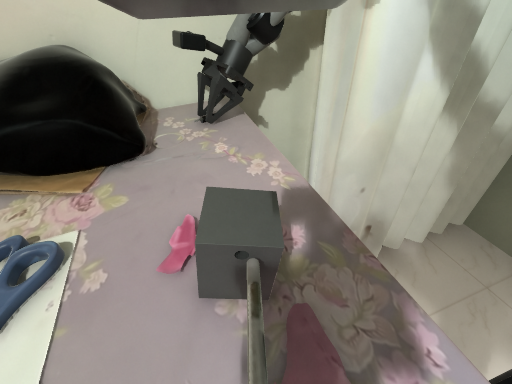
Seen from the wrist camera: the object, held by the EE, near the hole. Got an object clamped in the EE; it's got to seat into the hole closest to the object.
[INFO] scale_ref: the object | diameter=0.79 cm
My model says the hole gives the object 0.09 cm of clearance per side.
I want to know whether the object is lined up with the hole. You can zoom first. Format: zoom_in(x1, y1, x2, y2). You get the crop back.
zoom_in(220, 220, 320, 320)
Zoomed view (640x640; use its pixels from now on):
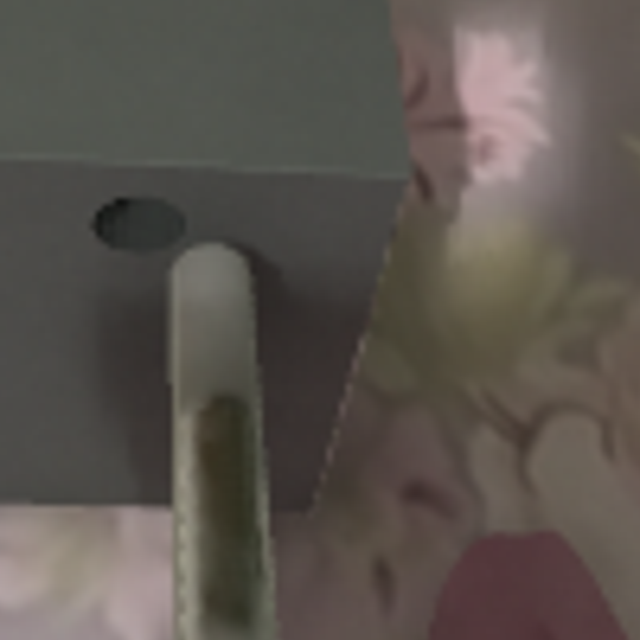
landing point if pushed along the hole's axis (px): [209, 226]
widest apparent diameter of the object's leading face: 79 px
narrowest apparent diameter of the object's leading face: 61 px
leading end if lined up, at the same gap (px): [138, 273]
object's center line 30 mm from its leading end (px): [220, 524]
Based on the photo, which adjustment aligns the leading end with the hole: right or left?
left
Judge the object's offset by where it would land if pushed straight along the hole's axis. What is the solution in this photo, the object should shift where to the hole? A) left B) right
A
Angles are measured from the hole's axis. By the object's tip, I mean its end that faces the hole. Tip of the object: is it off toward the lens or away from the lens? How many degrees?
Away from the lens, 14°
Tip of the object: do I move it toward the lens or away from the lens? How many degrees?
Toward the lens, 14°
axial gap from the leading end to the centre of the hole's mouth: 5.8 mm
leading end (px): [210, 274]
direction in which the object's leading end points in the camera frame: [-0.04, -0.43, 0.90]
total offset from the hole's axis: 7.3 mm
